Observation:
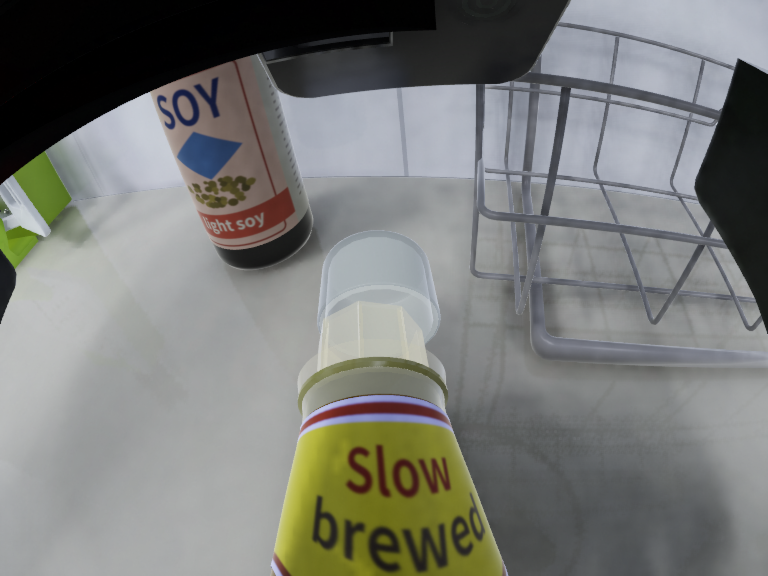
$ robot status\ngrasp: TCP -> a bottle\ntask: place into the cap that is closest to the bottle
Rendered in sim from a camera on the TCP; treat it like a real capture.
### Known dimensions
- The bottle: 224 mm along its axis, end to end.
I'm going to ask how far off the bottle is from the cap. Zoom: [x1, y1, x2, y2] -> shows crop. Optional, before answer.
[80, 116, 540, 576]
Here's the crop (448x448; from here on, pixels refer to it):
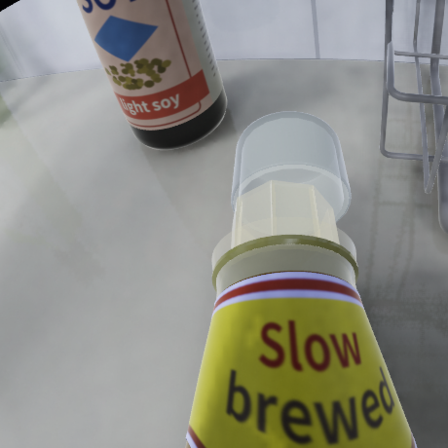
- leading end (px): [281, 216]
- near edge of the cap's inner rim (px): [290, 168]
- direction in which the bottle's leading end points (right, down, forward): [-0.07, -0.65, 0.75]
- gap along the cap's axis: 3.6 mm
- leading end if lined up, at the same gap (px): [291, 215]
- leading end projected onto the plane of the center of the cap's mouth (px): [281, 205]
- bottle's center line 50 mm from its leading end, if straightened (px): [290, 418]

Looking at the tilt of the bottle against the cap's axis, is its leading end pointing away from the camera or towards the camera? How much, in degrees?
away, 6°

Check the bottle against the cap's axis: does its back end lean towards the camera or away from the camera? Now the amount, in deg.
towards, 6°

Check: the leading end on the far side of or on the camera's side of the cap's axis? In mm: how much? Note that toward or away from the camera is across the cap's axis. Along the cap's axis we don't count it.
far side, 0.1 mm

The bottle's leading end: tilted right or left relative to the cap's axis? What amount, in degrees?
left, 1°
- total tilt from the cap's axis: 6°
